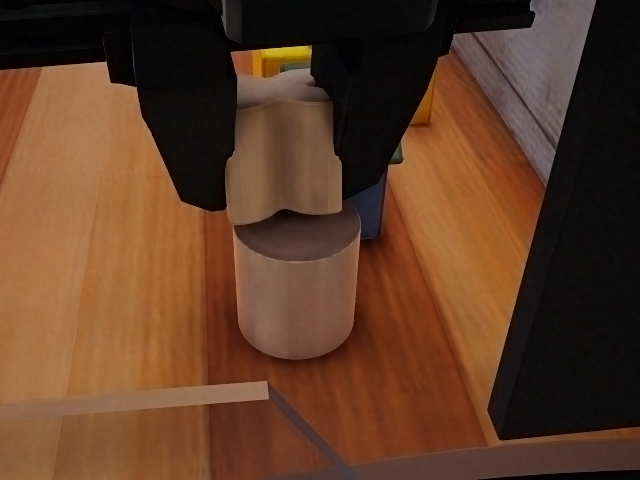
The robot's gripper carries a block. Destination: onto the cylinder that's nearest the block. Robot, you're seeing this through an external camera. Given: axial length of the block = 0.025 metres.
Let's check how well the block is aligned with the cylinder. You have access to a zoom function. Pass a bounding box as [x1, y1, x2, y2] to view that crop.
[150, 50, 400, 300]
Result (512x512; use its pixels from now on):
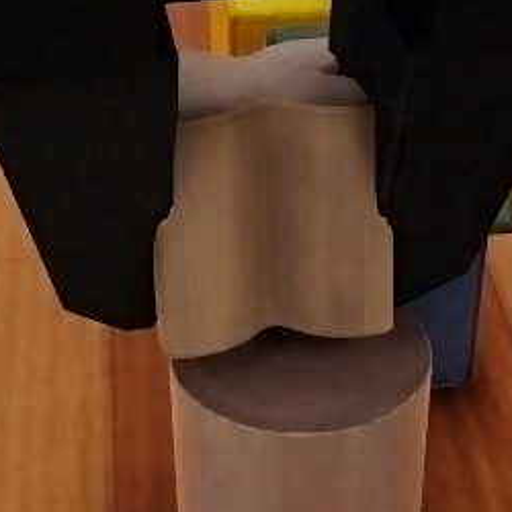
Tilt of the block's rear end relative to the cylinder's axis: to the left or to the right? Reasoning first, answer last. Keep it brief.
Bottom at [262, 299]
20 mm back along its center line: [254, 124]
If it were straight, that would be at [261, 137]
The difference has a component of 8.0 px to the left
At about 9.77 px/mm, that's 8.0 / 9.77 = 0.8 mm
Its rear end leans asin(0.8 / 20) = 2° that way, so its bottom points to the right
Answer: Left
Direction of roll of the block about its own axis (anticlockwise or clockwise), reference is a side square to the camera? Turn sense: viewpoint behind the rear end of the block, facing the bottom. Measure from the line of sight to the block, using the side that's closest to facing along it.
Anticlockwise
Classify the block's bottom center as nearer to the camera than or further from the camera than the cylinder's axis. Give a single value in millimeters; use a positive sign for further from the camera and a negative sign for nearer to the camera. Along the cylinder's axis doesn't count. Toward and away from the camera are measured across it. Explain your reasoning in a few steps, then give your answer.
Bottom at [262, 299], cylinder at [301, 348]
Gap along the axis ≈ 3.8 mm
Pushed straight on, it lands at [262, 327]
Its miss has a component of 20.5 px further from the camera
Scale that way ≈ 5.37 px/mm
Offset = 20.5 / 5.37 = 3.8 mm
Answer: 3.8
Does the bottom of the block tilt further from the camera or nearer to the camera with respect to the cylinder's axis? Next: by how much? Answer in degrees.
10 degrees nearer
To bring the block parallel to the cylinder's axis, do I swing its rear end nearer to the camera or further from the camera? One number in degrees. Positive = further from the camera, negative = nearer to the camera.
-10
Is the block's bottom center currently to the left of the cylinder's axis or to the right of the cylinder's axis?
Left
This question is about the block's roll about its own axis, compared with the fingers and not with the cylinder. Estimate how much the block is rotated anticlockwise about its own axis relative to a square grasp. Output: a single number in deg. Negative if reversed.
-1
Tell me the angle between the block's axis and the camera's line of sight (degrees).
65
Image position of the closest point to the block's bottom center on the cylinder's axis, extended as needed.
[301, 320]
